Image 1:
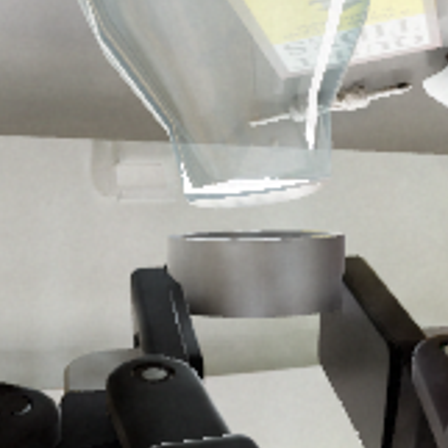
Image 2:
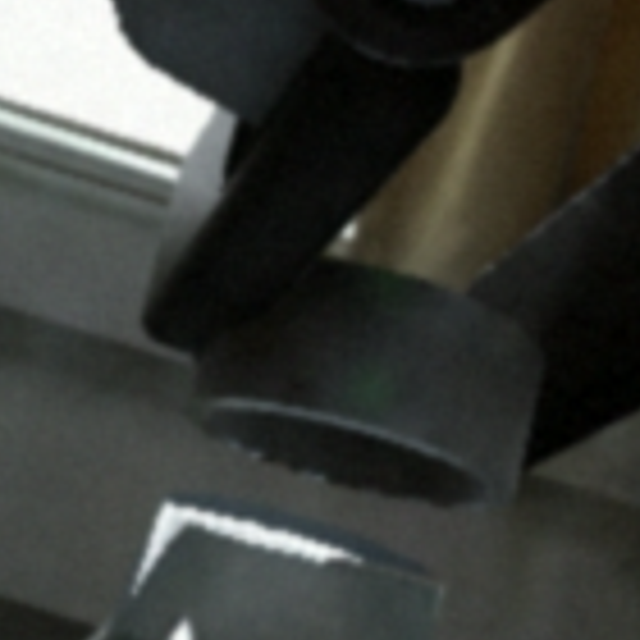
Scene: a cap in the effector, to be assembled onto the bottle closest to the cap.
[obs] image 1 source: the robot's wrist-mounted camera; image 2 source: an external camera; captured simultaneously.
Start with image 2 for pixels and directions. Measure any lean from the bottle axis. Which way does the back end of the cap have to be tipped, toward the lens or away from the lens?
Toward the lens
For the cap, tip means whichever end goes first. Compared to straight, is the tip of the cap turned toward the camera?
Yes
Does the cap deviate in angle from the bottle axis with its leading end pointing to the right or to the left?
Right
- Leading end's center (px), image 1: (255, 234)
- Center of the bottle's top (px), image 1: (259, 189)
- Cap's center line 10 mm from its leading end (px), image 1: (256, 294)
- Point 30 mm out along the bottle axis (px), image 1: (282, 366)
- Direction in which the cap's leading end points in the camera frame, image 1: [-0.02, -1.00, 0.02]
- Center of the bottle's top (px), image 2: (305, 539)
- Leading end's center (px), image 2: (346, 459)
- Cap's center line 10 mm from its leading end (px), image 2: (375, 353)
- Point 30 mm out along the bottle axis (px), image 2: (412, 206)
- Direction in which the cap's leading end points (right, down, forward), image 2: [-0.26, 0.94, -0.22]
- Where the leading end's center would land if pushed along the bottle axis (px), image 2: (319, 541)
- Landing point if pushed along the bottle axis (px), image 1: (249, 190)
